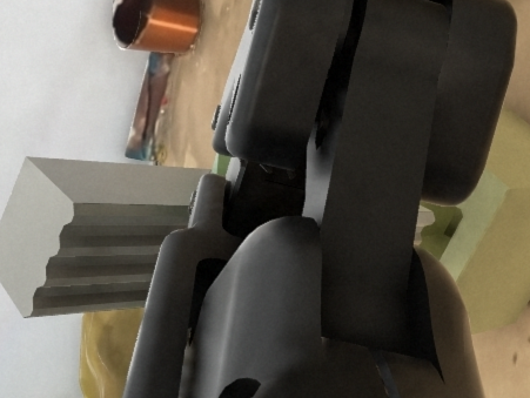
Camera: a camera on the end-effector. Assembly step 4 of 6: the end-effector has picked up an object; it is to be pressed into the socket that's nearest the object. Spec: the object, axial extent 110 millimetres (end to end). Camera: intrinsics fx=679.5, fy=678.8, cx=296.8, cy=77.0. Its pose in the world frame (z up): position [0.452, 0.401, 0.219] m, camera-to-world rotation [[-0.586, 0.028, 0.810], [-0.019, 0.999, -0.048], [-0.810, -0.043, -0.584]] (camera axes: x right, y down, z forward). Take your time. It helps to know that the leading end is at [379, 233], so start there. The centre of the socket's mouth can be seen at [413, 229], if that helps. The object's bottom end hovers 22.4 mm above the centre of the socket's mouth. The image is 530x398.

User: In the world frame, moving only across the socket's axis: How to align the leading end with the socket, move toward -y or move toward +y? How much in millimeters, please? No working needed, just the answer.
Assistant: +y, 1.8 mm
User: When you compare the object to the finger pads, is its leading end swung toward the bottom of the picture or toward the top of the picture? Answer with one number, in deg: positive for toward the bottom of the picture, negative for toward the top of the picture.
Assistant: 1
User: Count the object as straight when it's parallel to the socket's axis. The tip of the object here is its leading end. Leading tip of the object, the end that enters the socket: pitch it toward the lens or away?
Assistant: Toward the lens
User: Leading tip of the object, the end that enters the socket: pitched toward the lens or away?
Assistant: Away
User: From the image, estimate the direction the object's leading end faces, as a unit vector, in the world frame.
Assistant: [0.11, 0.10, -0.99]
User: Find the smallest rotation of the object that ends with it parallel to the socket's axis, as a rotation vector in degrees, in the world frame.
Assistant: [-6, 6, 0]
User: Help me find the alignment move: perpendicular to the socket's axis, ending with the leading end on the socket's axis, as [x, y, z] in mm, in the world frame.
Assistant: [7.2, 1.8, 0.0]
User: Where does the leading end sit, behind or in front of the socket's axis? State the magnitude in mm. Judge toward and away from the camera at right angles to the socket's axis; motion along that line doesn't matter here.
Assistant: in front, 7.4 mm
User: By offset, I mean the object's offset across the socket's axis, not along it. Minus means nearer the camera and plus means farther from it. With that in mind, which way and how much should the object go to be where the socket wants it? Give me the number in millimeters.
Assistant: +7.4 mm
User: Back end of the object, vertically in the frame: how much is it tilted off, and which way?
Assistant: 4°, up
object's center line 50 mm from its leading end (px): [254, 234]
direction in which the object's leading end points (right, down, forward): [0.73, 0.15, 0.66]
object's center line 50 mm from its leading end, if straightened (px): [241, 250]
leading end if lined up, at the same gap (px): [363, 235]
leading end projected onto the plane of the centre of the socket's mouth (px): [429, 227]
